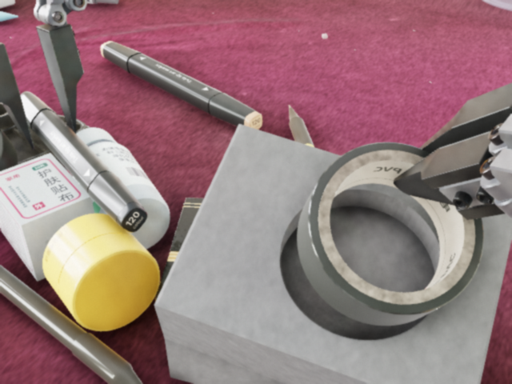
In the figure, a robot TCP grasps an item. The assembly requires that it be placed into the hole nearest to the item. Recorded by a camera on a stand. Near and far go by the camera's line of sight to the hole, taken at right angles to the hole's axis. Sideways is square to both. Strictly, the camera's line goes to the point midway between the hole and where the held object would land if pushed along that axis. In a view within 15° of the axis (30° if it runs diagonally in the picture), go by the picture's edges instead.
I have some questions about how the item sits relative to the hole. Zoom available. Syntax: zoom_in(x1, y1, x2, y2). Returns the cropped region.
zoom_in(212, 70, 512, 370)
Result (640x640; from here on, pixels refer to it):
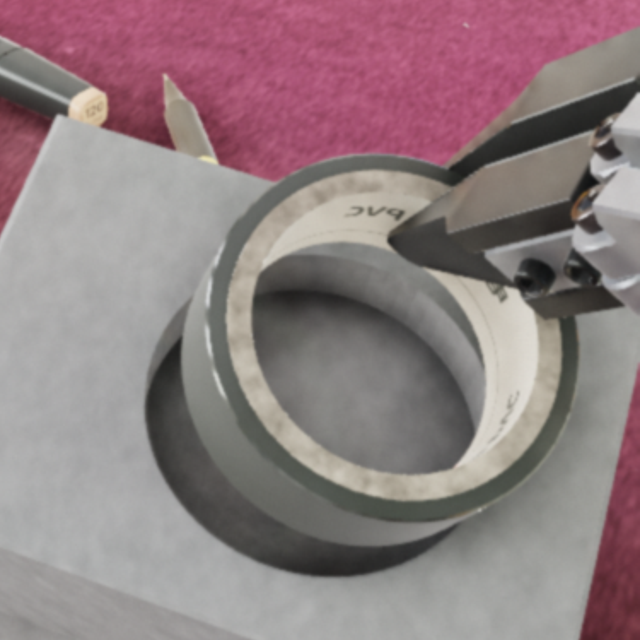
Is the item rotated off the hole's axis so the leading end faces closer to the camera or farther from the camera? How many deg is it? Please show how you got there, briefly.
Leading end at [355, 369]
20 mm back along its center line: [392, 332]
If it were straight, that would be at [376, 311]
The difference has a component of 13.3 px closer to the camera
At about 5.83 px/mm, that's 13.3 / 5.83 = 2.3 mm
Its rear end leans asin(2.3 / 20) = 7° that way, so its leading end points farther from the camera
Answer: 7 degrees farther
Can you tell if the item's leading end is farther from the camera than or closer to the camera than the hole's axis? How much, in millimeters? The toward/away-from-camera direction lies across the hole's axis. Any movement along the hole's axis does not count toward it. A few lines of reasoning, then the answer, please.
Leading end at [355, 369], hole at [319, 406]
Gap along the axis ≈ 8.3 mm
Pushed straight in, it lands at [347, 390]
Its miss has a component of 24.4 px farther from the camera
Scale that way ≈ 5.43 px/mm
Offset = 24.4 / 5.43 = 4.5 mm
Answer: 4.5 mm farther
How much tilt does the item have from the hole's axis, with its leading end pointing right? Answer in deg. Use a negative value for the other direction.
-9
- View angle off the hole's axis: 26 degrees
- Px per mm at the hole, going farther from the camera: 5.5
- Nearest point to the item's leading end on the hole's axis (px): [326, 385]
